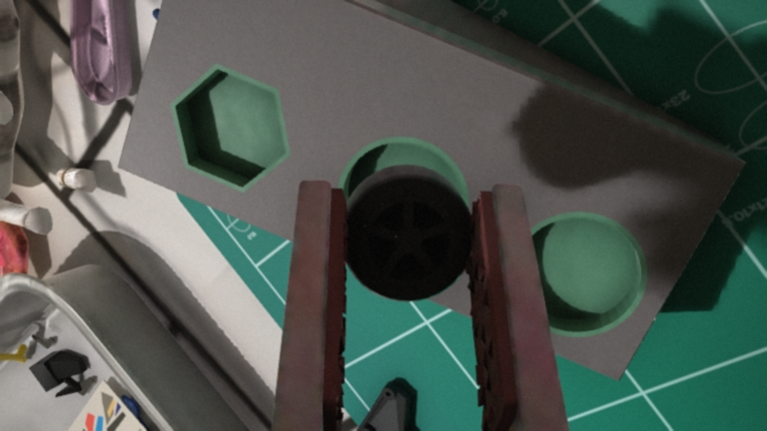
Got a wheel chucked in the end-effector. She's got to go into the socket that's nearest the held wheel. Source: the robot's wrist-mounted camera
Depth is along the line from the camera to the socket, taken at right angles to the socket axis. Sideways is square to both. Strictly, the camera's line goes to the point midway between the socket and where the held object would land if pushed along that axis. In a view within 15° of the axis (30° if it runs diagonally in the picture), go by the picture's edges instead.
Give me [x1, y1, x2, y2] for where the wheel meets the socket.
[260, 0, 580, 320]
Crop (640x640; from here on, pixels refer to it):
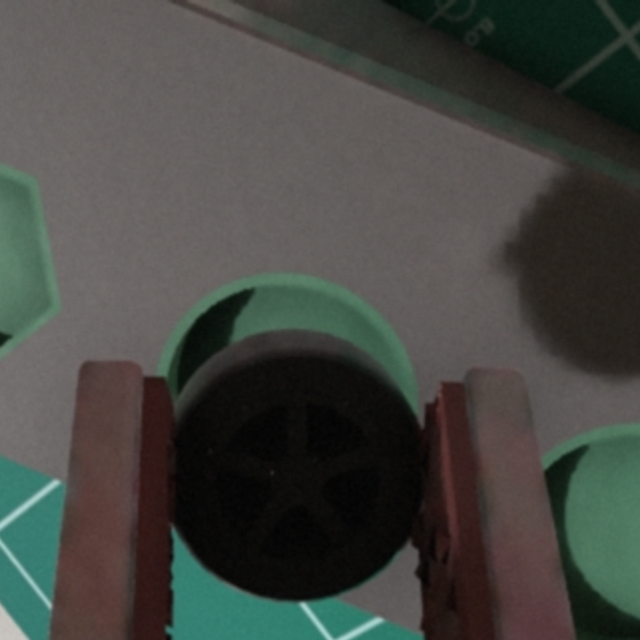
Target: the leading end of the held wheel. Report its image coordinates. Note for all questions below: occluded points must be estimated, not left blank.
[290, 449]
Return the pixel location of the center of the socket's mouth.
[284, 404]
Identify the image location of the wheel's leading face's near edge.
[340, 335]
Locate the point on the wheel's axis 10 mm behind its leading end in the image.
[297, 478]
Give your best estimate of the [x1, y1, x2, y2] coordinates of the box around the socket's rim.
[165, 284, 406, 518]
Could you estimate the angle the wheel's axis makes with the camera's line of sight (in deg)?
15
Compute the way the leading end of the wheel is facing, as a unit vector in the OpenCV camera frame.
[-0.03, -0.25, 0.97]
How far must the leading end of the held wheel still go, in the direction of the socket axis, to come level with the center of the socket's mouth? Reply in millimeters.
31 mm
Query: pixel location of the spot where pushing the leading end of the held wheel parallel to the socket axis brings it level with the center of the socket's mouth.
[325, 368]
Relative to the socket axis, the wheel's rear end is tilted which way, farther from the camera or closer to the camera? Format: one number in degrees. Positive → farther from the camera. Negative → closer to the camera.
-7
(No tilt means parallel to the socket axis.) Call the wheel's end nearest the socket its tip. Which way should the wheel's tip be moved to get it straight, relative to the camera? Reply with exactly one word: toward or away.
toward
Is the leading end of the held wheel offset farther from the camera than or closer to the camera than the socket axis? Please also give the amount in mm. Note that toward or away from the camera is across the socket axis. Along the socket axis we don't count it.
6 mm closer
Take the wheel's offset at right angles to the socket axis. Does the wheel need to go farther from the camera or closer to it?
Farther from the camera, by 6 mm.
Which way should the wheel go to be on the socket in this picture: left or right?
left
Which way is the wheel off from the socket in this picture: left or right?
right
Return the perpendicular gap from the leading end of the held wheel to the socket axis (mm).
7
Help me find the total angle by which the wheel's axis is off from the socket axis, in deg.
12
